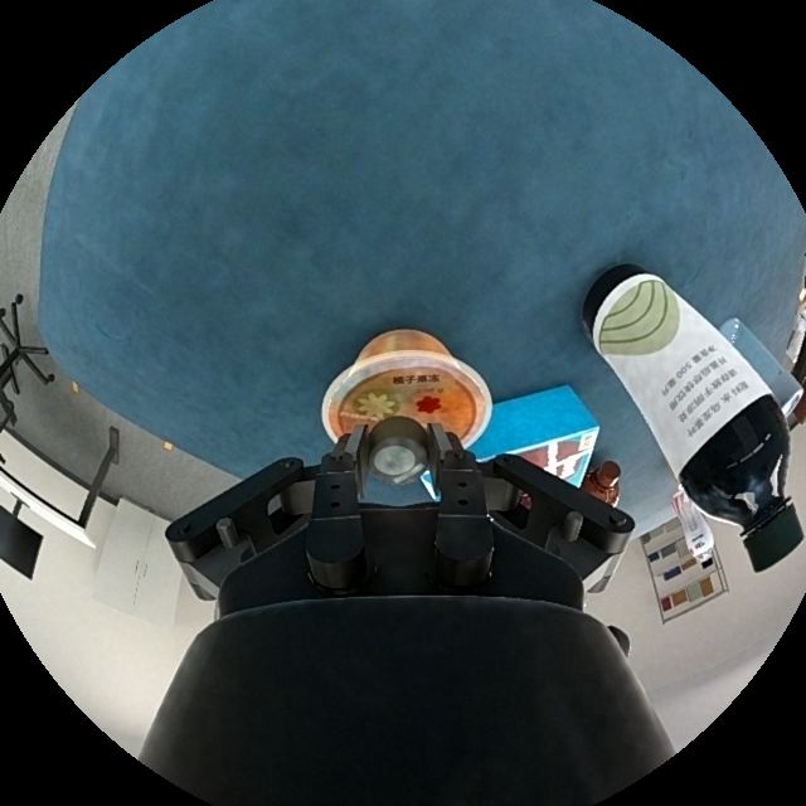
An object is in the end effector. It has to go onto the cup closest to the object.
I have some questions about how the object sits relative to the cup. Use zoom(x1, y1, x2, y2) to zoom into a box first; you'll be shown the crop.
zoom(230, 240, 610, 620)
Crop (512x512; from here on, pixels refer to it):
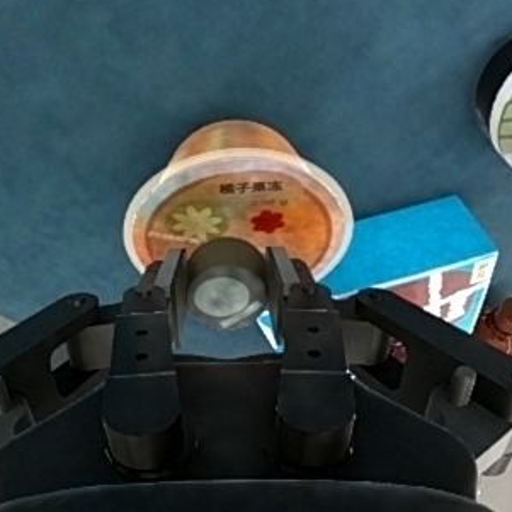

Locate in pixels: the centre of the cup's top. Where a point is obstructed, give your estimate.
(237, 247)

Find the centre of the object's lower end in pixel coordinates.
(226, 271)

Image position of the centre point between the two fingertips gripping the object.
(226, 277)

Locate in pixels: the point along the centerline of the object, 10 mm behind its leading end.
(227, 287)

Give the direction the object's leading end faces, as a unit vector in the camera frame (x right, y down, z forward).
[-0.03, -0.48, 0.88]

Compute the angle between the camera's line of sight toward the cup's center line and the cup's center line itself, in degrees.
50

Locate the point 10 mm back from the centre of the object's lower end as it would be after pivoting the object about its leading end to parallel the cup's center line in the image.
(227, 292)

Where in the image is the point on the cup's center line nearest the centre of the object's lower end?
(238, 271)

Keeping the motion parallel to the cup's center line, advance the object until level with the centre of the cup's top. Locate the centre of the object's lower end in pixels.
(225, 247)

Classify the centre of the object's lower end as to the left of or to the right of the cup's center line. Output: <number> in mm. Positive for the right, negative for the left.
-5

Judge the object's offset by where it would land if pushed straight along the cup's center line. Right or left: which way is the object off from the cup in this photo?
It's off to the left.

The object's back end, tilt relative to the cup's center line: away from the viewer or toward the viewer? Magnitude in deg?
18° toward

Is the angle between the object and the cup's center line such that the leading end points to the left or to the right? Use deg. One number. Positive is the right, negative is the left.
0

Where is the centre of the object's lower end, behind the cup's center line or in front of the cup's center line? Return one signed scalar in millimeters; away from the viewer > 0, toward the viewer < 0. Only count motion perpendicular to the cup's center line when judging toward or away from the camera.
0

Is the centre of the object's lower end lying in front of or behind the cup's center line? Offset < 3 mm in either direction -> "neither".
neither

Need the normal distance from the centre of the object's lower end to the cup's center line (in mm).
5
